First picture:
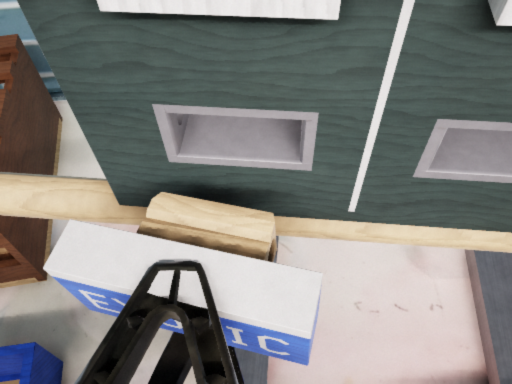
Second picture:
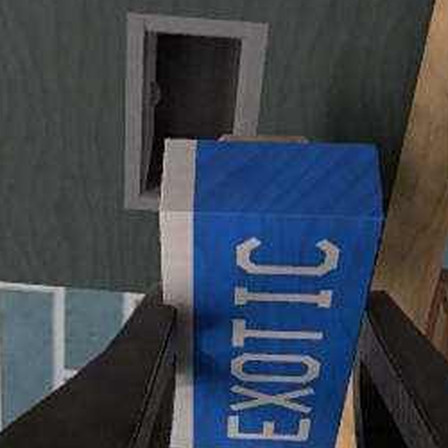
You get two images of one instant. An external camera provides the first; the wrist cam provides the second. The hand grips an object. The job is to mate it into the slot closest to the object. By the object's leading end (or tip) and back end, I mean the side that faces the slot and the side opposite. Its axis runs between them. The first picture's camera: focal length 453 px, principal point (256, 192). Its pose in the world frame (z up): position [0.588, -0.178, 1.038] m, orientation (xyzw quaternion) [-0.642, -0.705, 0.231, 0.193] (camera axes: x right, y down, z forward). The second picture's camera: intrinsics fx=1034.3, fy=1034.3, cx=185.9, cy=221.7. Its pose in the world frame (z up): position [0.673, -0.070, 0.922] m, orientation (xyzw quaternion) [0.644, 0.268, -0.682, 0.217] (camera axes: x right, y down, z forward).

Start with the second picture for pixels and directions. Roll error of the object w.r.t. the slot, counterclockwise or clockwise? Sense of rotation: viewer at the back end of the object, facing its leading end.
counterclockwise
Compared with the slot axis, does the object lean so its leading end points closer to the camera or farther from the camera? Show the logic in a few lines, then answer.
Leading end at (259, 200)
30 mm back along its center line: (259, 323)
If it were straight, that would be at (257, 306)
The difference has a component of 19.0 px farther from the camera
At about 3.93 px/mm, that's 19.0 / 3.93 = 4.8 mm
Its back end leans asin(4.8 / 30) = 9° that way, so its leading end points closer to the camera
Answer: closer
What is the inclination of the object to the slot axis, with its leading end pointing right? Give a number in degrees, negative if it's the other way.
-2
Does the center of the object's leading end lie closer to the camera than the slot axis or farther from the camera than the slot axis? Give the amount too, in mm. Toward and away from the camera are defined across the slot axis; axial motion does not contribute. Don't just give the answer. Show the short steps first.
The second picture: leading end at (259, 200), slot at (191, 122)
The first picture: leading end at (219, 213), slot at (237, 139)
Let g be the gap along the axis, d the offset away from the second picture's camera, and s the offset to the right in the second picture
s ≈ 15.1 mm
In the second picture it looks 14.1 mm out along the axis: 0.57 g + 0.82 d - 0.05 s = 14.1
In the first picture it looks -1.8 mm across the axis (right is positive): -0.98 d + 0.19 s = -1.8
Solving: g = 19.2 mm, d = 4.8 mm
Answer: 4.8 mm farther
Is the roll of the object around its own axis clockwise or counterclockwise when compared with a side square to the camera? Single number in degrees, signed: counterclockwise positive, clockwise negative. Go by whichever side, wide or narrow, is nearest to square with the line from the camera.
-3
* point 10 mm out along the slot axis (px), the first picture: (233, 163)
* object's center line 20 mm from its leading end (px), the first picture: (199, 269)
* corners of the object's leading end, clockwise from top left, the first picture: (159, 189), (275, 211), (277, 236), (171, 215)
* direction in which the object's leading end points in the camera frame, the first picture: [0.26, -0.82, 0.52]
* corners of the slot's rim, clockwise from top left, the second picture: (145, 31), (247, 39), (230, 203), (141, 195)
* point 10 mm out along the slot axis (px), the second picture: (187, 150)
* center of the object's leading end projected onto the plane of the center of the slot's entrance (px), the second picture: (260, 144)
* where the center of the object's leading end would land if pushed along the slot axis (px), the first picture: (227, 167)
